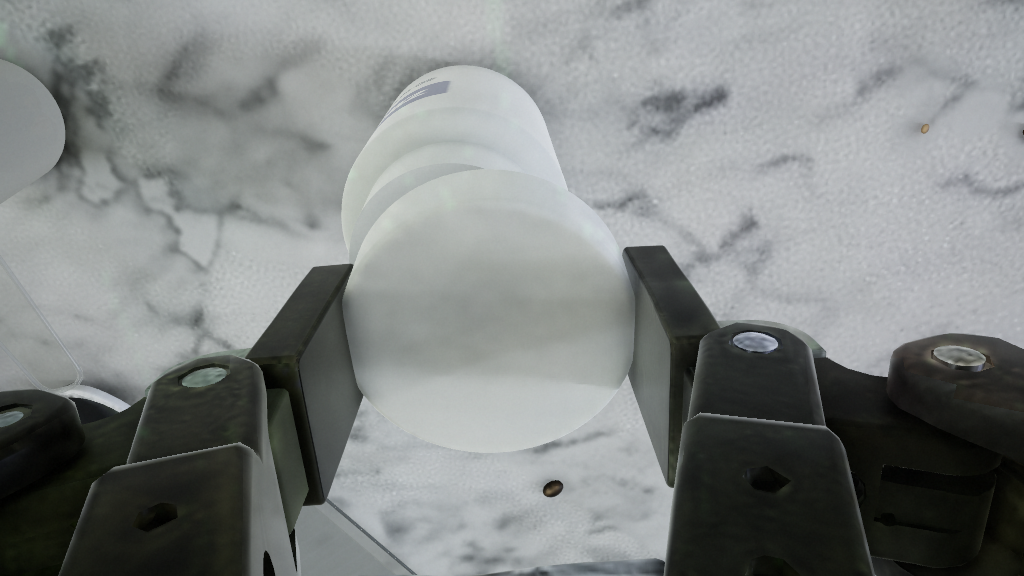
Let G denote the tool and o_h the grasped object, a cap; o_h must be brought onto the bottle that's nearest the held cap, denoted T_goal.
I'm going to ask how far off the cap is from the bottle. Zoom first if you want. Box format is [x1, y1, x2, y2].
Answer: [250, 0, 760, 510]
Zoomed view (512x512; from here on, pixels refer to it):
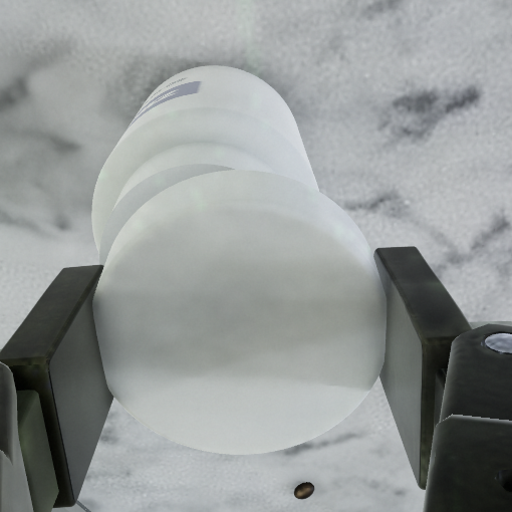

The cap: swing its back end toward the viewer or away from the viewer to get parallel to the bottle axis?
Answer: toward

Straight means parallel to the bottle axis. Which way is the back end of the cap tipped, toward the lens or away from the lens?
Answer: Away from the lens

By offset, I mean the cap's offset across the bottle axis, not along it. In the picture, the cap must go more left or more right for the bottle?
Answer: More left

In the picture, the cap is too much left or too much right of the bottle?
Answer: Too much right

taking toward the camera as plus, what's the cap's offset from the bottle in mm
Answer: +2.3 mm

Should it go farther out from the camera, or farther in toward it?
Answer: Farther out from the camera, 2.3 mm.
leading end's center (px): (241, 299)
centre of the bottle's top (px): (203, 264)
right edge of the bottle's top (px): (306, 269)
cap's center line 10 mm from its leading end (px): (241, 330)
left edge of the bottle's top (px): (98, 259)
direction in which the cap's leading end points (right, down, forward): [-0.02, -0.48, 0.88]
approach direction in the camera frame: [-0.03, -0.42, 0.91]
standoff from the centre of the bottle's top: 0.0203 m
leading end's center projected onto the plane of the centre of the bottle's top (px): (240, 255)
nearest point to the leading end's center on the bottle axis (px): (198, 310)
